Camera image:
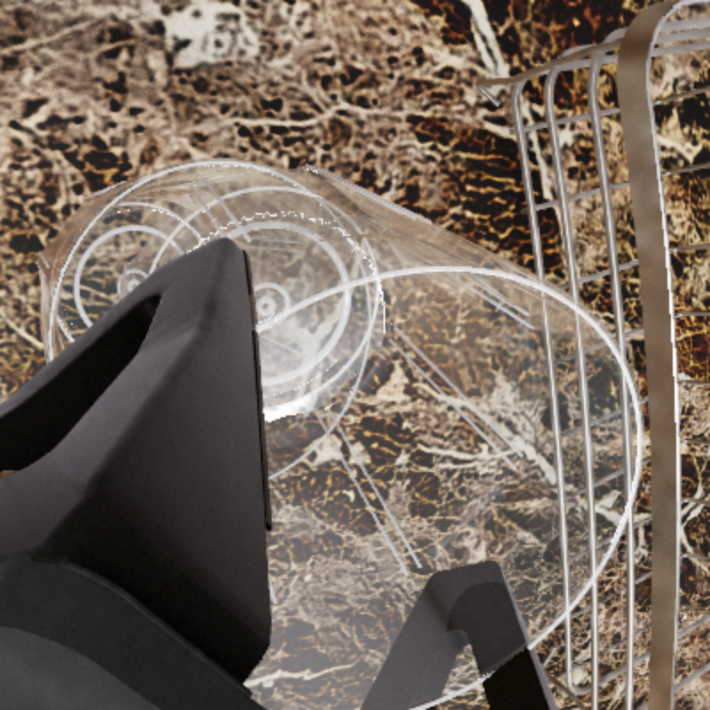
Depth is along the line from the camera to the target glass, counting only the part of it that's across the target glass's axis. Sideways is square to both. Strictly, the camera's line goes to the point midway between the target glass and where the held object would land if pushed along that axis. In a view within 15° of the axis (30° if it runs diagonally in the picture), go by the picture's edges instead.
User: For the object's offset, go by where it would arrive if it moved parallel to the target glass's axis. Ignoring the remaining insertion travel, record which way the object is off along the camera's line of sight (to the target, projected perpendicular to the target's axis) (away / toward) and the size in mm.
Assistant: Away, 1.4 mm

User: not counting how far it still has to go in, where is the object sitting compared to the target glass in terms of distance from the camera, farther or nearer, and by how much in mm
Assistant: farther, 1.4 mm

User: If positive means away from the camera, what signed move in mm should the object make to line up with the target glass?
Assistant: -1.4 mm

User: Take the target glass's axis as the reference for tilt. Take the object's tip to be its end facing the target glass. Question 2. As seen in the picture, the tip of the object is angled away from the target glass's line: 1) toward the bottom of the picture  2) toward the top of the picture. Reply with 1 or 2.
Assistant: 2

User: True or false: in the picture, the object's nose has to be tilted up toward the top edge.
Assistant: False

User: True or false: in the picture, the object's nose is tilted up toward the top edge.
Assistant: True

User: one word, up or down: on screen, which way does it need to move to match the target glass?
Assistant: down

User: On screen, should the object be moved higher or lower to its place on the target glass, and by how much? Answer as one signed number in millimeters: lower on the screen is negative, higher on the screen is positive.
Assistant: -10.9 mm
